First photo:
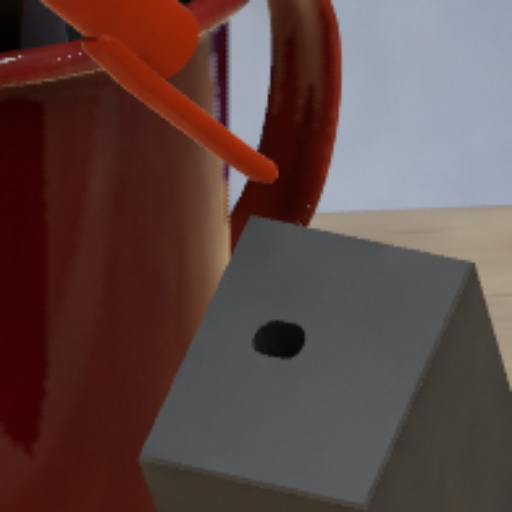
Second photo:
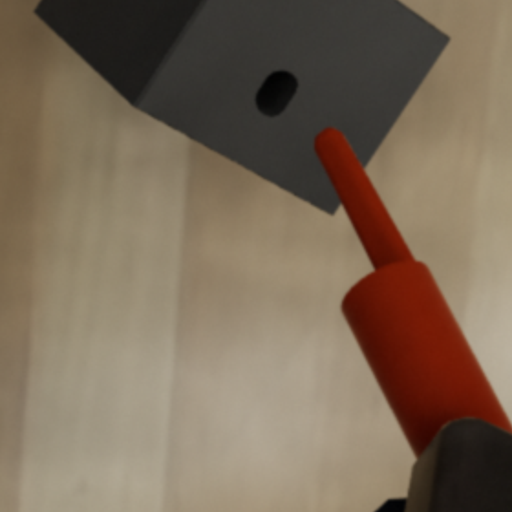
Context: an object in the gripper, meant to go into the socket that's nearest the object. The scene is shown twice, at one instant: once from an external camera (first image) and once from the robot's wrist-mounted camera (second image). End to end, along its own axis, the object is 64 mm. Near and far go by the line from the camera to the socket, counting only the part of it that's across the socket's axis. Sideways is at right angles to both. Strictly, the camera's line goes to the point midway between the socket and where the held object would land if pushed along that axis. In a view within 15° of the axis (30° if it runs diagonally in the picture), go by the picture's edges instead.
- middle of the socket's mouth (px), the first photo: (279, 339)
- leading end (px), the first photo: (270, 177)
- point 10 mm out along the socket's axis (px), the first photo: (263, 289)
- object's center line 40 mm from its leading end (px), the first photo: (59, 16)
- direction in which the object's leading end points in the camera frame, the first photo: [0.54, 0.41, 0.73]
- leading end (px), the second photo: (324, 133)
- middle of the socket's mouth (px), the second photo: (276, 93)
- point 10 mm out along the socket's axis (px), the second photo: (315, 123)
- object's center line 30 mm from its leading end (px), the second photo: (443, 358)
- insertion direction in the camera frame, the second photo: [-0.48, -0.37, 0.80]
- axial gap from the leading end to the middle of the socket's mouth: 22.0 mm
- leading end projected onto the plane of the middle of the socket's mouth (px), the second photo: (235, 64)
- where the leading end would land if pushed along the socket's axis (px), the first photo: (306, 288)

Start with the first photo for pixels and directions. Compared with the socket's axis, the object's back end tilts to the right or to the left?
left

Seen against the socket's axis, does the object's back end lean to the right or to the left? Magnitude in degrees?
left, 25 degrees

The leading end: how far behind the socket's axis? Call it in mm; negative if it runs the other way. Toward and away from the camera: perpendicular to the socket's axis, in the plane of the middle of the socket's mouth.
5.9

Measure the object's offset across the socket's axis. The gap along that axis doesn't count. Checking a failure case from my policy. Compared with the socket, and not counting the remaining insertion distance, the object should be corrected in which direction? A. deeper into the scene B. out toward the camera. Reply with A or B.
B

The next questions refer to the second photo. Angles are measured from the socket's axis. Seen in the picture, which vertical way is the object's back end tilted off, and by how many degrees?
Down, 20°

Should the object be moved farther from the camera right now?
Yes

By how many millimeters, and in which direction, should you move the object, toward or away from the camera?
7.6 mm away from the camera
